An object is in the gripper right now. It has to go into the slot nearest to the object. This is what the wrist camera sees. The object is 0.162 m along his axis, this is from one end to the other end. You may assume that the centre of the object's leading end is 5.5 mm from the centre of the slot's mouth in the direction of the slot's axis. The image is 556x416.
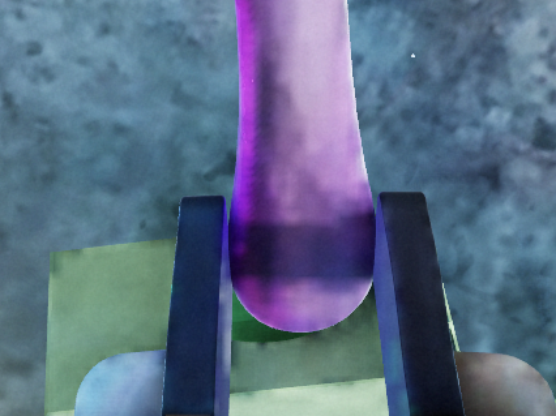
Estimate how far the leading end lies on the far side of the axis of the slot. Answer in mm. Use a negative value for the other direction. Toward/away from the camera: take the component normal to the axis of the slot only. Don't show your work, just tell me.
-4.5
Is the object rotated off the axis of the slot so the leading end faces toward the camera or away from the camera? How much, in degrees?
toward, 6°
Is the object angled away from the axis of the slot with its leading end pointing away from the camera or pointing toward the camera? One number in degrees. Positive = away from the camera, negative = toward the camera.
-6
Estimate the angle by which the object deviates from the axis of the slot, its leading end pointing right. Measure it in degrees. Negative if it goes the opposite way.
0
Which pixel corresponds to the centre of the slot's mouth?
(275, 307)
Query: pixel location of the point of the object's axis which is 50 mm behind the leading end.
(294, 117)
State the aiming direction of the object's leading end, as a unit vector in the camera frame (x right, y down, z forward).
[0.13, 0.66, 0.74]
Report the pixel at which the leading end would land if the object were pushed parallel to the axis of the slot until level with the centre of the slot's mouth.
(308, 328)
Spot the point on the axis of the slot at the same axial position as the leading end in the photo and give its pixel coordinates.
(274, 293)
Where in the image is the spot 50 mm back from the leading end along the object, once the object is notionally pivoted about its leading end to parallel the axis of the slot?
(298, 147)
